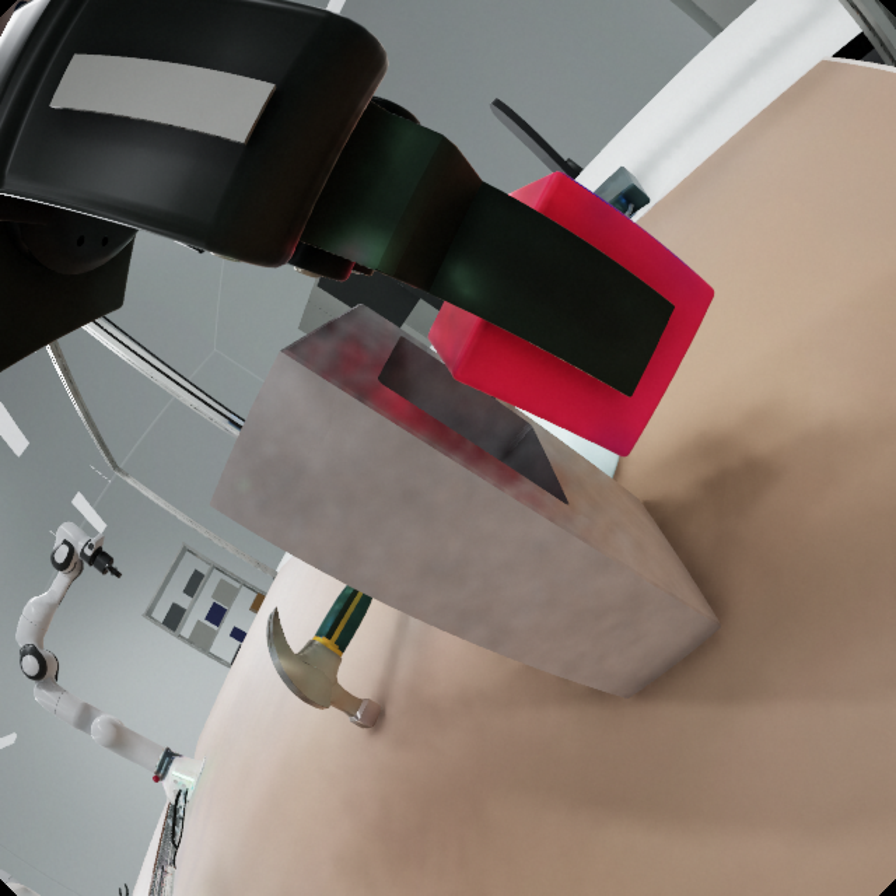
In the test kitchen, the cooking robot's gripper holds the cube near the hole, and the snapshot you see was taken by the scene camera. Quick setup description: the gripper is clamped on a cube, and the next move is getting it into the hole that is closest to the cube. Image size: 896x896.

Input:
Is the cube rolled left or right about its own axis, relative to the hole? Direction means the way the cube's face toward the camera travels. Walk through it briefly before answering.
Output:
Across its leading end, its midline runs from [435, 354] to [587, 426]
Matched to the hole, that would run from [434, 352] to [591, 429]
So it's rolled about 7° right
=> right
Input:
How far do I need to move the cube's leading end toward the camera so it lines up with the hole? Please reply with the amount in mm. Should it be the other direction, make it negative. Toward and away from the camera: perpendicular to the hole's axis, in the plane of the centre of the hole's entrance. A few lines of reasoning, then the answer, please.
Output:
Leading end at [518, 392], hole at [474, 408]
Gap along the axis ≈ 10.5 mm
Pushed straight in, it lands at [494, 421]
Its miss has a component of 2.1 px away from the camera
Scale that way ≈ 0.85 px/mm
Offset = 2.1 / 0.85 = 2.5 mm
=> 2.5
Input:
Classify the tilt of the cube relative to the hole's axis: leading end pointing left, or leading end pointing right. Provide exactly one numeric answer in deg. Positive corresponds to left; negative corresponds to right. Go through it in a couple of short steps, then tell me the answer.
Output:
Leading end at [518, 392]
30 mm back along its center line: [568, 295]
If it were straight, that would be at [585, 306]
The difference has a component of 20.2 px left
At about 3.77 px/mm, that's 20.2 / 3.77 = 5.4 mm
Its tail end leans asin(5.4 / 30) = 10° that way, so its leading end points right
=> -10
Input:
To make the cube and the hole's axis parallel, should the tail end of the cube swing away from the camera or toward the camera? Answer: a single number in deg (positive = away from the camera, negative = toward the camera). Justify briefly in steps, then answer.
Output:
If it were straight, the cube would be seen about 82° from end-on
It's seen about 83° from end-on
Its tail end leans 83 - 82 = 1° away from the camera, so its leading end points toward the camera
=> -1
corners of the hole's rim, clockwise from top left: [401, 335], [531, 424], [570, 507], [376, 380]
